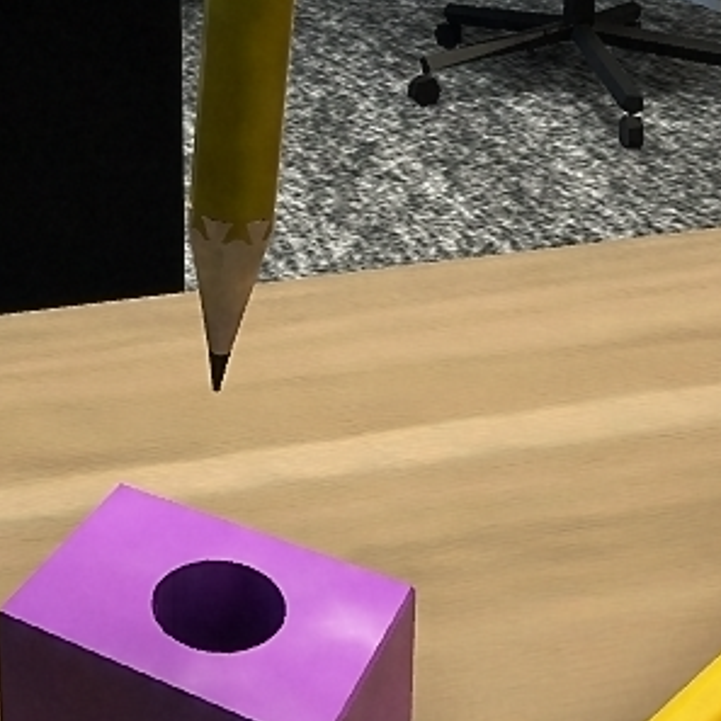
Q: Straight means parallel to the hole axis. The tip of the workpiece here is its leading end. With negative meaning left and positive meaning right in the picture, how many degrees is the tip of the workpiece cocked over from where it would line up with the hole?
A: -5°
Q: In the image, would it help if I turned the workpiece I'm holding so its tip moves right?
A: Yes
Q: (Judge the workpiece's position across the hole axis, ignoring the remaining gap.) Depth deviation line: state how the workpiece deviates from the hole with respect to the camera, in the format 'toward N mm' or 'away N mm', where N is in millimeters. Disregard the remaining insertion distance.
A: away 2.8 mm
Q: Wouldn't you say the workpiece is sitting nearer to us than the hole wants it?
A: No
